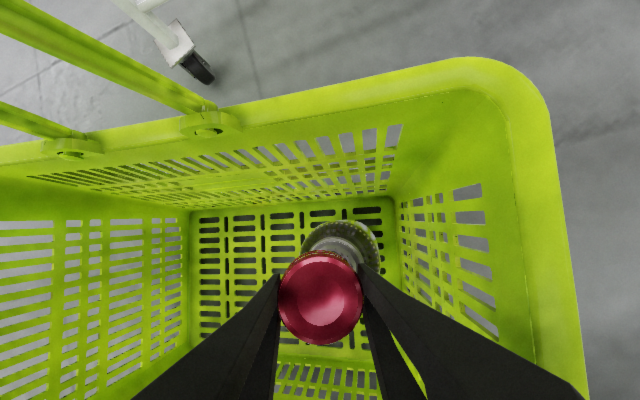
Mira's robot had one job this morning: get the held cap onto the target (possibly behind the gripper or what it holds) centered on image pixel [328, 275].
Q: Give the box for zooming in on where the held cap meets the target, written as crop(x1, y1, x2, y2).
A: crop(240, 200, 390, 350)
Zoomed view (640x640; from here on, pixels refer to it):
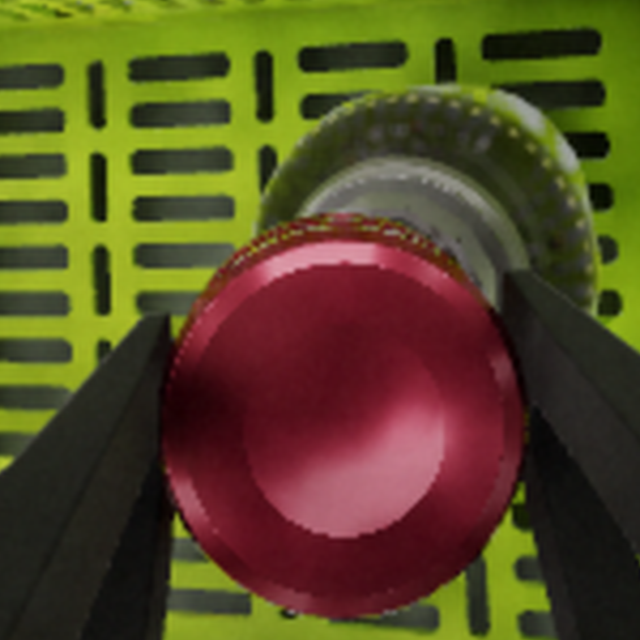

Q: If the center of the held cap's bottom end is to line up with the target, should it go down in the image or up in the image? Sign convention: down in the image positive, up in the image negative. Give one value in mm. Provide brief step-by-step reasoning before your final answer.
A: Leading end at (338, 375), target at (375, 322)
Gap along the axis ≈ 23.3 mm
Pushed straight on, it lands at (374, 325)
Its miss has a component of 3.0 px down in the image
Scale that way ≈ 7.1 px/mm
Offset = 3.0 / 7.1 = 0.4 mm
Final answer: -0.4

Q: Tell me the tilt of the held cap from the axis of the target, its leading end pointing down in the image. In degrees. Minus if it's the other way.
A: 3

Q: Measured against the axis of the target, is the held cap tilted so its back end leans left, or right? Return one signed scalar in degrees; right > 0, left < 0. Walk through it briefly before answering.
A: Leading end at (338, 375)
20 mm back along its center line: (345, 429)
If it were straight, that would be at (294, 438)
The difference has a component of 49.9 px right
At about 9.8 px/mm, that's 49.9 / 9.8 = 5.1 mm
Its back end leans asin(5.1 / 20) = 15° that way, so its leading end points left
Final answer: 15
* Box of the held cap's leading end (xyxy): [177, 211, 498, 546]
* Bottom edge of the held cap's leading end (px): (339, 547)
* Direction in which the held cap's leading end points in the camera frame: [-0.04, 0.12, 0.99]
